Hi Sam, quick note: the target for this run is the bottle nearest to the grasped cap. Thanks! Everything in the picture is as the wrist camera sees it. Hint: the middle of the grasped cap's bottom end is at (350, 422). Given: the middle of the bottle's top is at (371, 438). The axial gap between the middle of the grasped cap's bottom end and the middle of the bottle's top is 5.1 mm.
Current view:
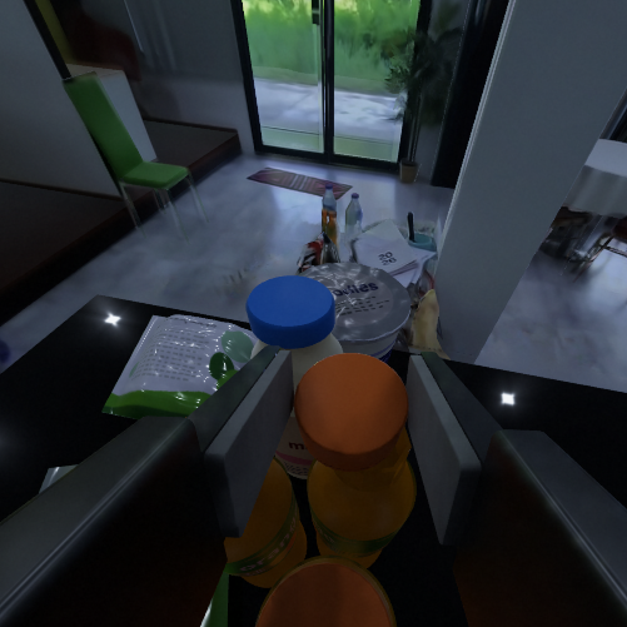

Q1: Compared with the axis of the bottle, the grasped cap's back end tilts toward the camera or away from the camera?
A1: toward
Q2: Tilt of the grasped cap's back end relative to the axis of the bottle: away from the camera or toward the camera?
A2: toward
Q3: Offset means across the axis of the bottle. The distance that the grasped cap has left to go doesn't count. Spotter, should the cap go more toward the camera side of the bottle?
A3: Yes
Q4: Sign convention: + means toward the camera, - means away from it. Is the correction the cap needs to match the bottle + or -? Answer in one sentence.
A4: The correction is +.
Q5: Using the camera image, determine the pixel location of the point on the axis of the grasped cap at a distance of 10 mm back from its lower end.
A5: (350, 410)
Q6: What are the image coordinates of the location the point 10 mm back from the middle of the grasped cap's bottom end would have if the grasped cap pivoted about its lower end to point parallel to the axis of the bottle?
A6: (351, 405)
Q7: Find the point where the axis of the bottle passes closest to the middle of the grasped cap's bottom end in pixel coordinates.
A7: (373, 430)
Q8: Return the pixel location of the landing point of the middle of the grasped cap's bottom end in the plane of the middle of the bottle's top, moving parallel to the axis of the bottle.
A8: (349, 430)
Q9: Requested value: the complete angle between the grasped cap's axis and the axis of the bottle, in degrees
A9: 10
